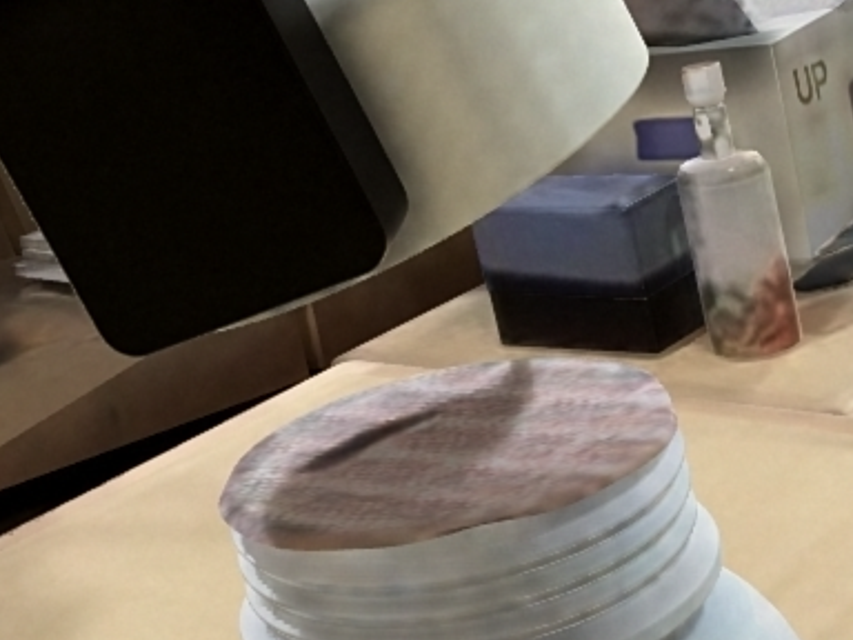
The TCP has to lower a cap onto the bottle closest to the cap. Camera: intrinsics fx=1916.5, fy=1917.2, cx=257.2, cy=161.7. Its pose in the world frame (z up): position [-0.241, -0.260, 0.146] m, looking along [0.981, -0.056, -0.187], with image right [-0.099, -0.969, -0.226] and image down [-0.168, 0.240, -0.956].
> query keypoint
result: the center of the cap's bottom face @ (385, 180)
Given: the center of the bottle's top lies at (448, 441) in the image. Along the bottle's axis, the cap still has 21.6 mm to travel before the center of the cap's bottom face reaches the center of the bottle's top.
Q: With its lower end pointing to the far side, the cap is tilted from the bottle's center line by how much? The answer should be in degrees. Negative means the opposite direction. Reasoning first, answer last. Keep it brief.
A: If it were straight, the cap would be seen about 78° from end-on
It's seen about 76° from end-on
Its rear end leans 78 - 76 = 2° to the near side, so its lower end points to the far side
Answer: 2
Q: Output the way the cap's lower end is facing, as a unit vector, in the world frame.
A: [0.01, -0.26, -0.96]
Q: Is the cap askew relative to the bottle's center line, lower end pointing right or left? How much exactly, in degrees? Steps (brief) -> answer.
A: Lower end at (385, 180)
10 mm back along its center line: (324, 67)
If it were straight, that would be at (356, 54)
The difference has a component of 34.5 px left
At about 13.24 px/mm, that's 34.5 / 13.24 = 2.6 mm
Its rear end leans asin(2.6 / 10) = 15° that way, so its lower end points right
Answer: Right, 15 degrees
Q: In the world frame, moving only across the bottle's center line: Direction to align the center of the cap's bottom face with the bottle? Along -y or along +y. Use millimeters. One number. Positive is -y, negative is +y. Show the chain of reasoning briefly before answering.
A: Move right ≈ 0.4 mm, along [-0.12, -0.99, 0.00]
Move to the far side ≈ 0.1 mm, along [0.99, -0.12, 0.00]
y: 0.4 × -0.99 + 0.1 × -0.12 = -0.4 mm
Answer: 0.4
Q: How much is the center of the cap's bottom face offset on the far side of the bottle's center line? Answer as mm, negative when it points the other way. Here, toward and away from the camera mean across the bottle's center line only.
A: -0.1
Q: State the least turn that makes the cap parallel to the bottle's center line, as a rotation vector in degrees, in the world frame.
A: [15, 0, 0]
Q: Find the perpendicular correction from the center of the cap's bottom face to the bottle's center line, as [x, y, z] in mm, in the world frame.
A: [0.1, -0.4, 0.0]
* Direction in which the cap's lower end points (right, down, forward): [0.47, 0.86, 0.20]
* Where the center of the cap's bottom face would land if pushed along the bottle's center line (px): (443, 442)
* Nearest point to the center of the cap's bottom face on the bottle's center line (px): (390, 179)
